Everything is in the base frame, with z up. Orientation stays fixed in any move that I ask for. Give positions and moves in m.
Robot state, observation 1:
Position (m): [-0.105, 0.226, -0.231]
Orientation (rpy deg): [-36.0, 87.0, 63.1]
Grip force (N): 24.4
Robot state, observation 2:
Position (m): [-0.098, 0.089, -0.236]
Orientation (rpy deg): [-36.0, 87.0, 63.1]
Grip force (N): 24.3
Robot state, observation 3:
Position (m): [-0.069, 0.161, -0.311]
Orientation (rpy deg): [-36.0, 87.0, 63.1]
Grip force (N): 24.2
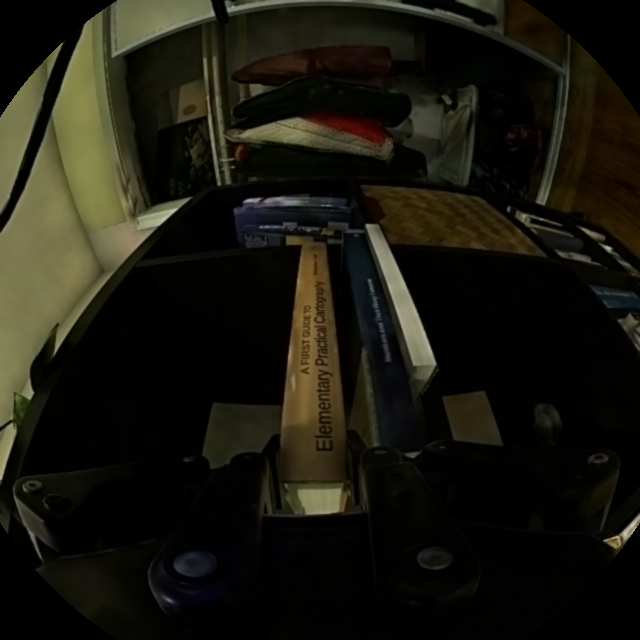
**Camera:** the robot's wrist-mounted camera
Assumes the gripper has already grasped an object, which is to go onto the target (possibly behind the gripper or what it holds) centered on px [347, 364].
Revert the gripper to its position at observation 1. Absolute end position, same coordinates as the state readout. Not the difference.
[-0.105, 0.226, -0.231]

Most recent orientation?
[-36.0, 87.0, 63.1]

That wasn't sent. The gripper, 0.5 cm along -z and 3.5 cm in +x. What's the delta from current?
[0.035, 0.000, -0.005]
